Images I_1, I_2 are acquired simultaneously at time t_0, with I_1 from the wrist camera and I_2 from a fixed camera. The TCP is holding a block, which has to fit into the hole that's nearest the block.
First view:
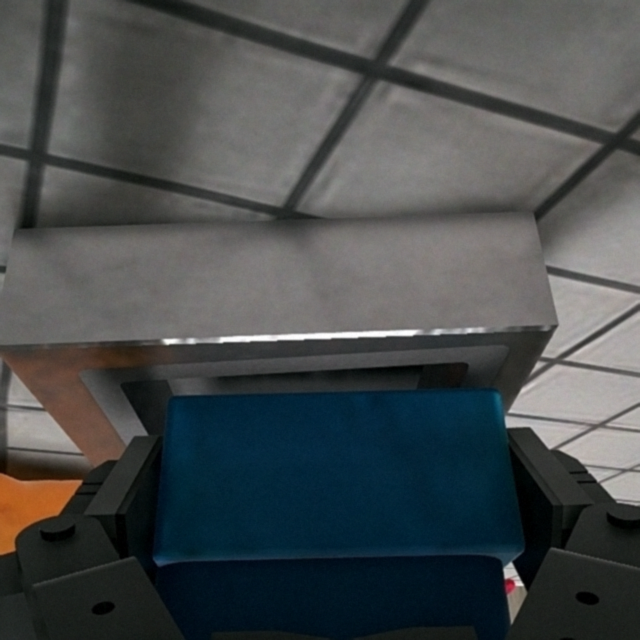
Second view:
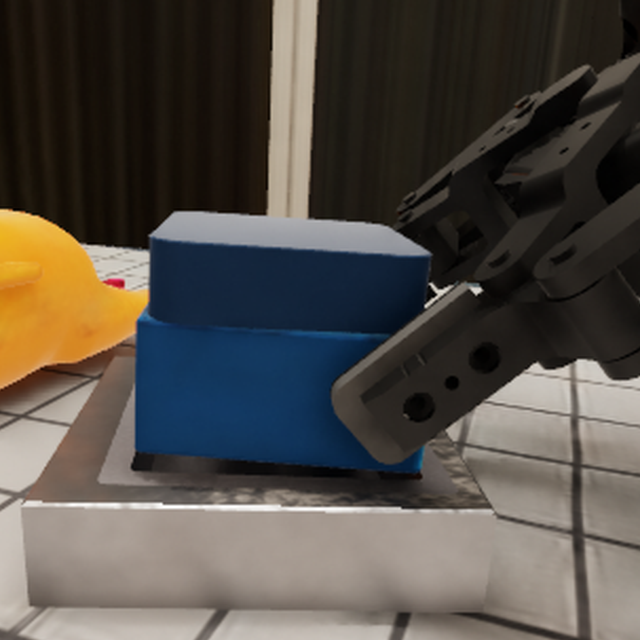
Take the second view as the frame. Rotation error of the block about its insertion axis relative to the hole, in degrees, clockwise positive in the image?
+2
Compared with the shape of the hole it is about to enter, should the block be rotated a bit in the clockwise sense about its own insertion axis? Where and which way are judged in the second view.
No
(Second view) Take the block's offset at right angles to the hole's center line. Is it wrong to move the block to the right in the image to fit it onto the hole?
Yes
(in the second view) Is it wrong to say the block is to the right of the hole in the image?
No
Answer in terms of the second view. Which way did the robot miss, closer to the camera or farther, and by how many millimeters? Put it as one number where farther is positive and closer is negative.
-6.7 mm
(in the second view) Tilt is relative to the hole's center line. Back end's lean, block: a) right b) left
a
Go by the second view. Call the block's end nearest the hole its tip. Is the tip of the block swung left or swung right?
It's swung left.
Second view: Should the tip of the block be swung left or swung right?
It should be swung right.
